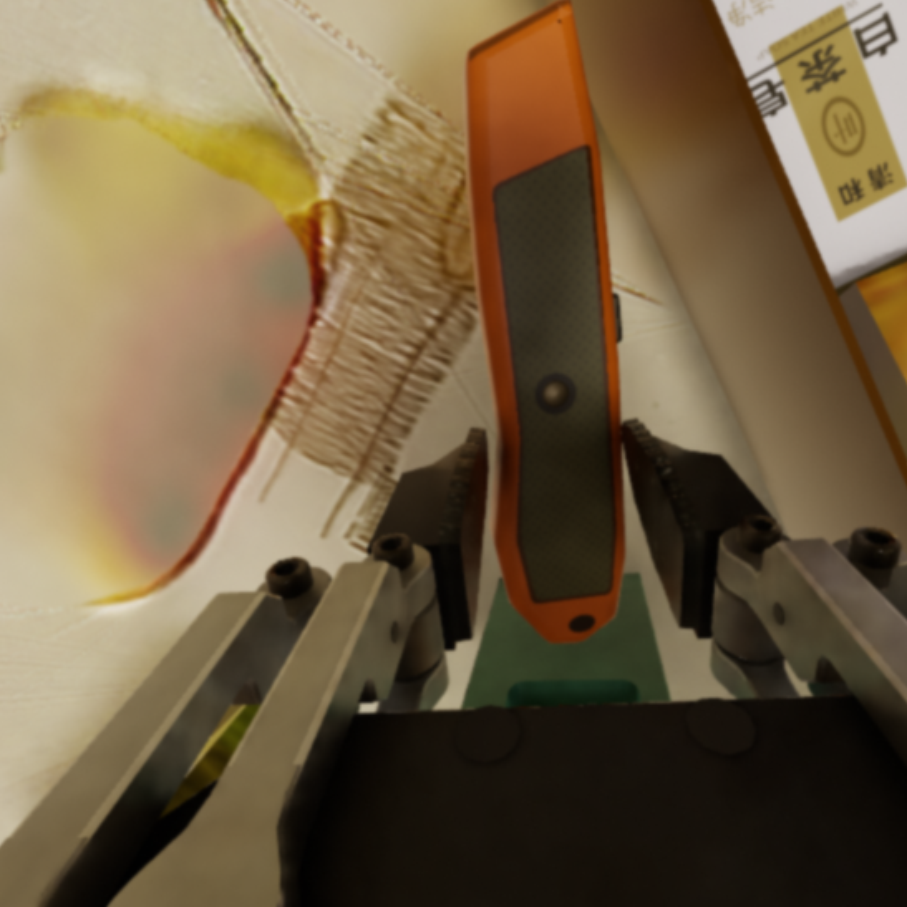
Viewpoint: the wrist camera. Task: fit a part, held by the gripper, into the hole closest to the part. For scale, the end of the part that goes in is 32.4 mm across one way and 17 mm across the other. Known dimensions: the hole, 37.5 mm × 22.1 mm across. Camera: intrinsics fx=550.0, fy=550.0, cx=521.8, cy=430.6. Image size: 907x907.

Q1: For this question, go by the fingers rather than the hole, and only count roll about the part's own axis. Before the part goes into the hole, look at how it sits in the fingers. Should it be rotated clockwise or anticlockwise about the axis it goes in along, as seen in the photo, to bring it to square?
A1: It should be rotated clockwise.
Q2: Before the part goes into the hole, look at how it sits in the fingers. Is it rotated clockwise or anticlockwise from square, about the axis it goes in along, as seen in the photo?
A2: It's rotated anticlockwise from square.
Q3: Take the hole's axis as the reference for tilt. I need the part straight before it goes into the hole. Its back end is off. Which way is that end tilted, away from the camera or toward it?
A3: Toward the camera.
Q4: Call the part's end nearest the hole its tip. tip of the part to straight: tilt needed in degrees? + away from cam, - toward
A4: -5.7°
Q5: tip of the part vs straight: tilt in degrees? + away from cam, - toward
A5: +5.7°
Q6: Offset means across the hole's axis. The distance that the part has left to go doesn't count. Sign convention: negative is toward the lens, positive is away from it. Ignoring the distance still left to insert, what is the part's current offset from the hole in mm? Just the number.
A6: 6
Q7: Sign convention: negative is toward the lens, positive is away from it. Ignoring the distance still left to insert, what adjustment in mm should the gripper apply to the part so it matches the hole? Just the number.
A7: -6
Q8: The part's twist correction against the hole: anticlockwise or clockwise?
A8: The twist correction is clockwise.
